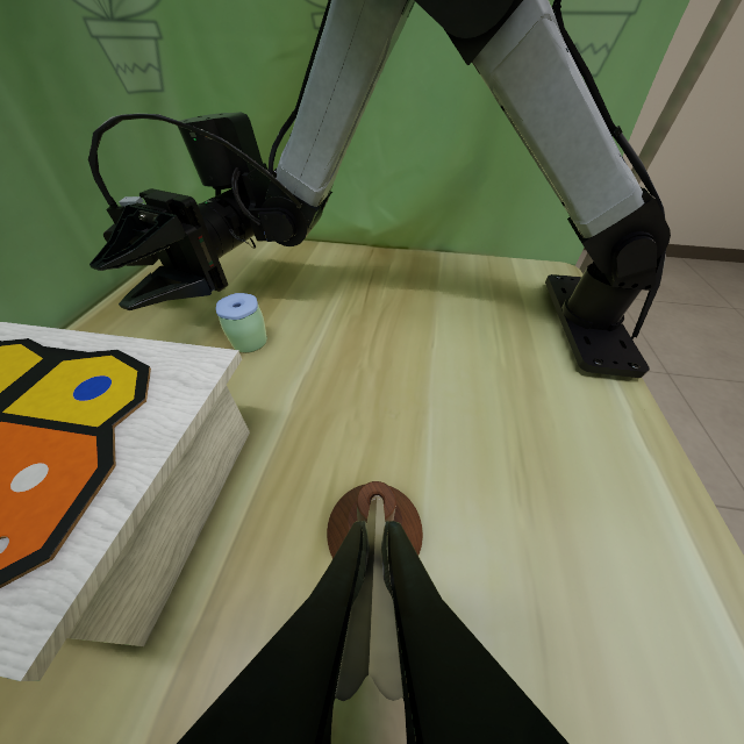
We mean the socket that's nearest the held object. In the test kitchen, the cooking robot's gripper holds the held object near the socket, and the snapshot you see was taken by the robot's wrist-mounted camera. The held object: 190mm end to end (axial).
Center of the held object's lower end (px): [377, 500]
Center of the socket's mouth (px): [376, 499]
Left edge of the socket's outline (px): [368, 499]
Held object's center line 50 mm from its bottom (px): [376, 514]
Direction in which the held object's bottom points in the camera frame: [0.02, 0.27, 0.96]
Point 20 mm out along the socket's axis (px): [377, 486]
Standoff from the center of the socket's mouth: 5.6 mm
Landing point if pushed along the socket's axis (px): [376, 504]
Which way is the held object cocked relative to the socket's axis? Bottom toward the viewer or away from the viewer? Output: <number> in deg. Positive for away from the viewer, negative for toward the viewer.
28
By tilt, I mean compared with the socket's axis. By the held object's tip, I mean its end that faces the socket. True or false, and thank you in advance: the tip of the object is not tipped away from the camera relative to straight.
False
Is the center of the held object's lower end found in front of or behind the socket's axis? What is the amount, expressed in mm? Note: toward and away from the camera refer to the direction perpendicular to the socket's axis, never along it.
In front, 2.9 mm
